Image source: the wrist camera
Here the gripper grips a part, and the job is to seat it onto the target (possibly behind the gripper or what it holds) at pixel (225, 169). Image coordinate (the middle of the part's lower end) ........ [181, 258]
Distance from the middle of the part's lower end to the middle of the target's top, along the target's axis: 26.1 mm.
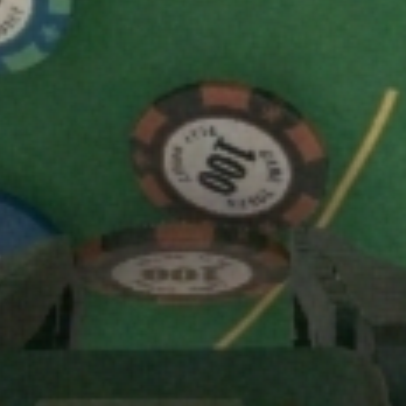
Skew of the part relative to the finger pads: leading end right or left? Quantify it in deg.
Can't tell exactly from this view: somewhere between 19° left and 27° right. I'd look again from closer, or from another side.
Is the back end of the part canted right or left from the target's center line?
Right
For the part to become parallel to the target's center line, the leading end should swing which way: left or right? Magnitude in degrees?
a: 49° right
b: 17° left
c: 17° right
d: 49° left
c
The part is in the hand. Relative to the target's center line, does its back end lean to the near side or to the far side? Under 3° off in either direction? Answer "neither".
Far side
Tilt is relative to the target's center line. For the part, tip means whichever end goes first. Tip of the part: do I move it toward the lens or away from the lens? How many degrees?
Away from the lens, 24°
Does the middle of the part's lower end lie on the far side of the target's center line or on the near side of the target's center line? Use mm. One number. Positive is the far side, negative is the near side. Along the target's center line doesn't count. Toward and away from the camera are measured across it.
0.7
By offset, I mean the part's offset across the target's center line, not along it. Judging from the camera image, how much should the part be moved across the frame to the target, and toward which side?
3.1 mm toward the right
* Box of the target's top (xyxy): [128, 88, 327, 240]
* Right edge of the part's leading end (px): [290, 260]
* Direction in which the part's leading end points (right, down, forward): [0.03, -0.93, 0.37]
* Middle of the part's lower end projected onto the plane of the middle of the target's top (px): [209, 167]
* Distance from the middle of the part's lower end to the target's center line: 3.2 mm
